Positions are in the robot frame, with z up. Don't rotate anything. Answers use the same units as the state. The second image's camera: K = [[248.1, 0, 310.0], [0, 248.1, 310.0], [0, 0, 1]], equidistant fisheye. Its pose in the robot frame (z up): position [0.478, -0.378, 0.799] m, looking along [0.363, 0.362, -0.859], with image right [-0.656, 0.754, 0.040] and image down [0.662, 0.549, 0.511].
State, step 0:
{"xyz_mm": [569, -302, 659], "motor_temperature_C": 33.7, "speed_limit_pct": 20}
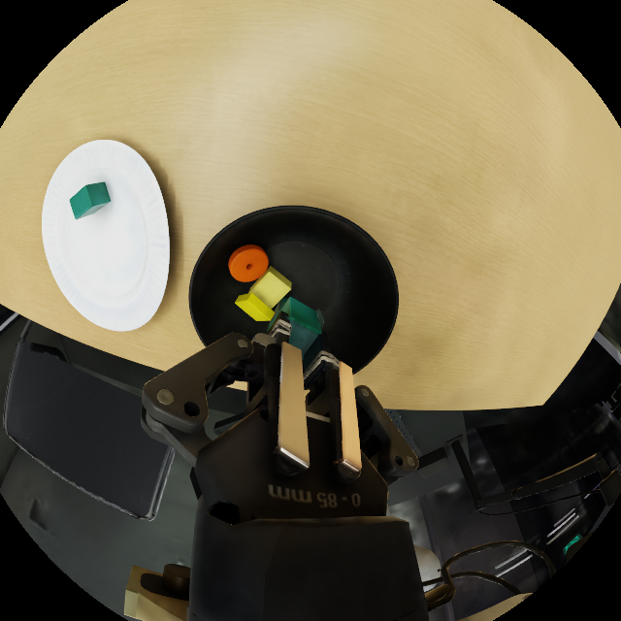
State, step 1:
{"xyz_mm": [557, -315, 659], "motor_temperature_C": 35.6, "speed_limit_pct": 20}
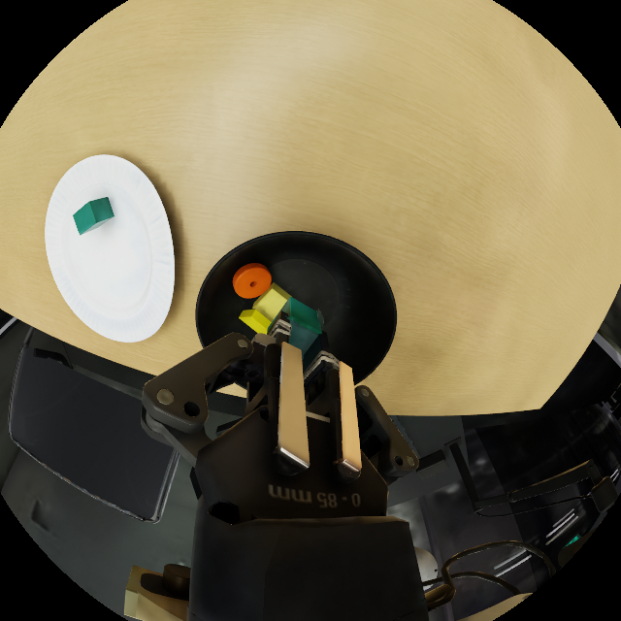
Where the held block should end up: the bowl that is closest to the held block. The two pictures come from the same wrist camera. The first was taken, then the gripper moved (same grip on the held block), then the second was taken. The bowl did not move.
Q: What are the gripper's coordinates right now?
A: [557, -315, 659]

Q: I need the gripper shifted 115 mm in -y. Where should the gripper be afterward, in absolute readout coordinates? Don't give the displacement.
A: [557, -430, 659]

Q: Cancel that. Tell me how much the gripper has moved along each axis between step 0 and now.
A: [-12, -13, 0]

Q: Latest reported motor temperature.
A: 35.6 C
